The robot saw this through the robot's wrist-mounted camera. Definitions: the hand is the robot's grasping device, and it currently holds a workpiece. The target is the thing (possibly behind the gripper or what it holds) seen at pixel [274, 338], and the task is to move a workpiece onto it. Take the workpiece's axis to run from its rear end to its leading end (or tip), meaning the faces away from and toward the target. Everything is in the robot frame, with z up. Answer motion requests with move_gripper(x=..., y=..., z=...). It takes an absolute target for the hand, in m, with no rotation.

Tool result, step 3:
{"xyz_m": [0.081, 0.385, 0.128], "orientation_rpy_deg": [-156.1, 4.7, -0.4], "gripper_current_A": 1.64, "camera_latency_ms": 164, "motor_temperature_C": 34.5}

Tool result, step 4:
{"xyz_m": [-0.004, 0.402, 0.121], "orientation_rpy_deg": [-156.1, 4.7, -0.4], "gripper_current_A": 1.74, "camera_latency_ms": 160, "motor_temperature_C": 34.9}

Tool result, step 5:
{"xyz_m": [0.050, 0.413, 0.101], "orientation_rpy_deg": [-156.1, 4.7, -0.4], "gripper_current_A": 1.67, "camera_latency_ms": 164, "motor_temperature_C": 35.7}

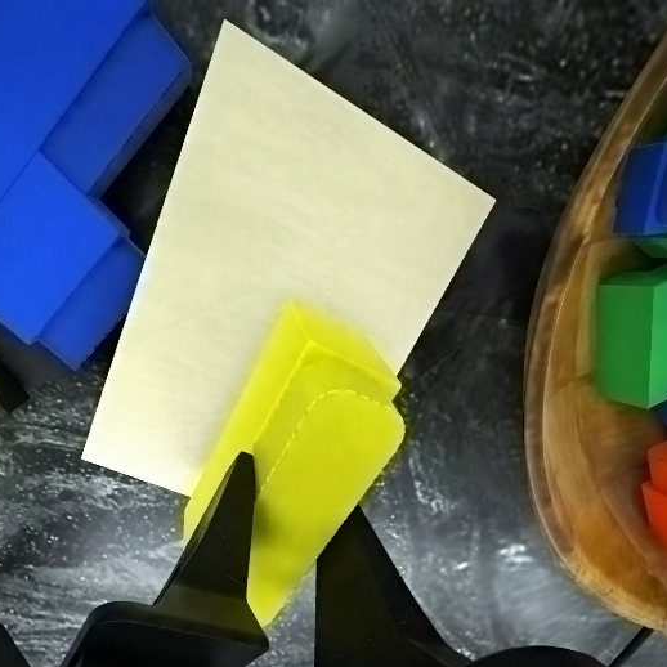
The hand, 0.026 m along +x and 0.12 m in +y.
move_gripper(x=0.076, y=0.533, z=0.101)

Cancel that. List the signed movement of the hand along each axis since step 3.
[-0.031, 0.028, -0.027]
